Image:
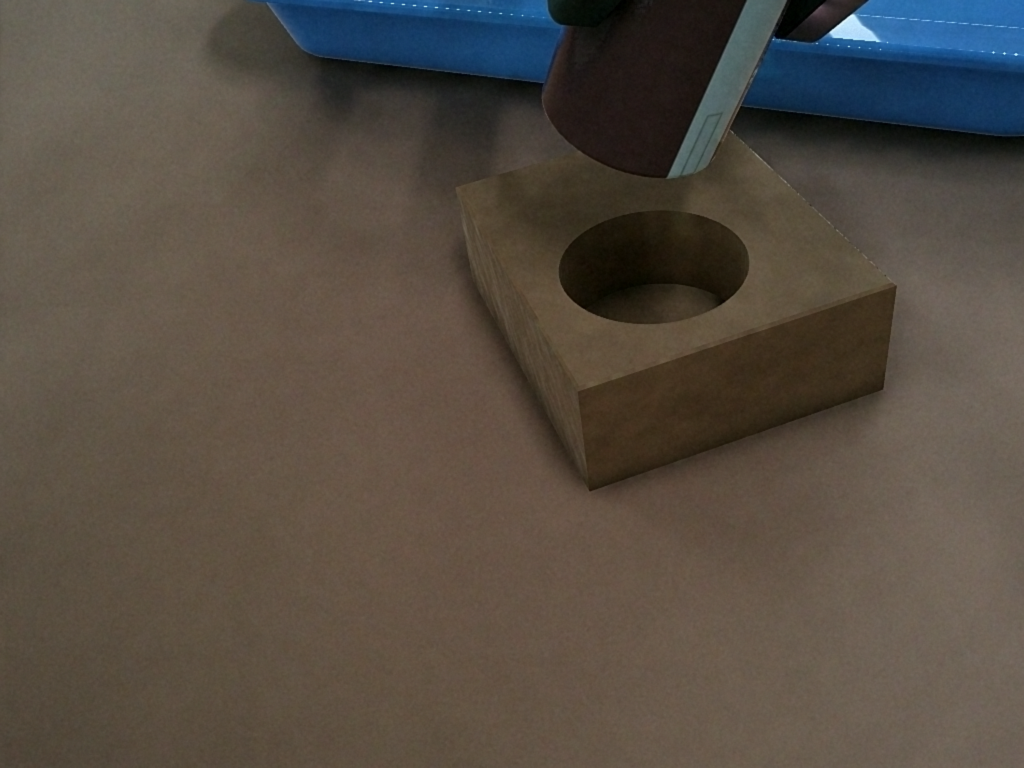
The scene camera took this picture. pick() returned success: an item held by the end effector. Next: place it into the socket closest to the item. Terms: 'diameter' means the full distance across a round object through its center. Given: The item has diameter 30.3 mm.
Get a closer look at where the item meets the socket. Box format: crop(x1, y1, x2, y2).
crop(390, 0, 860, 470)
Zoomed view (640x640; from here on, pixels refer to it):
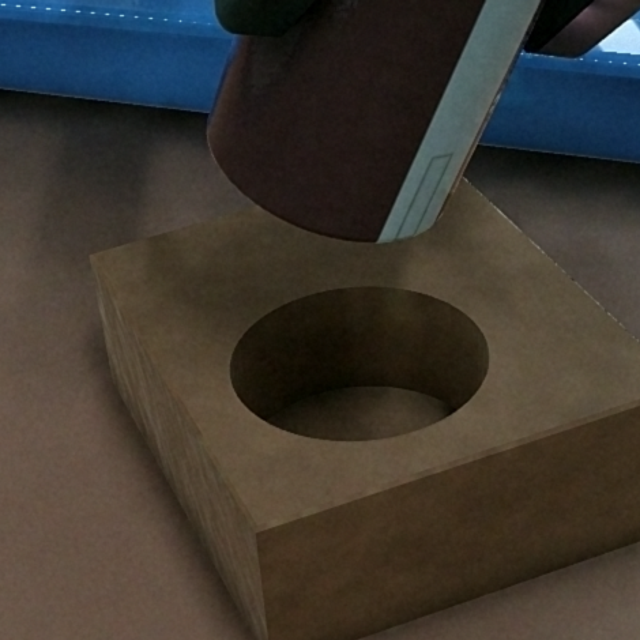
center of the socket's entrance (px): [357, 359]
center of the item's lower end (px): [325, 164]
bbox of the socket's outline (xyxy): [230, 286, 489, 441]
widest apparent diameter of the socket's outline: 260 px
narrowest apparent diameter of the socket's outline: 153 px
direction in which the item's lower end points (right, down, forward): [-0.25, 0.64, 0.73]
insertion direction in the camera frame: [0.13, 0.74, 0.67]
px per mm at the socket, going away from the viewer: 4.6
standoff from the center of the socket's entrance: 26 mm
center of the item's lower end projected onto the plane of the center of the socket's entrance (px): [337, 344]
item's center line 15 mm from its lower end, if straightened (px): [318, 46]

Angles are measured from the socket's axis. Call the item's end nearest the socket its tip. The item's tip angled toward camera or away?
away

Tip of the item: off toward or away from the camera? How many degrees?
Away, 5°

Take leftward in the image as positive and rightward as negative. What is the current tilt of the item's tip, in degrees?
22°

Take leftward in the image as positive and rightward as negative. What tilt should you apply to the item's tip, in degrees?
-22°

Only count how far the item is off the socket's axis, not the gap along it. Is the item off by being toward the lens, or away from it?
Away from the lens, 4 mm.
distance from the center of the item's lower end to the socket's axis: 4 mm
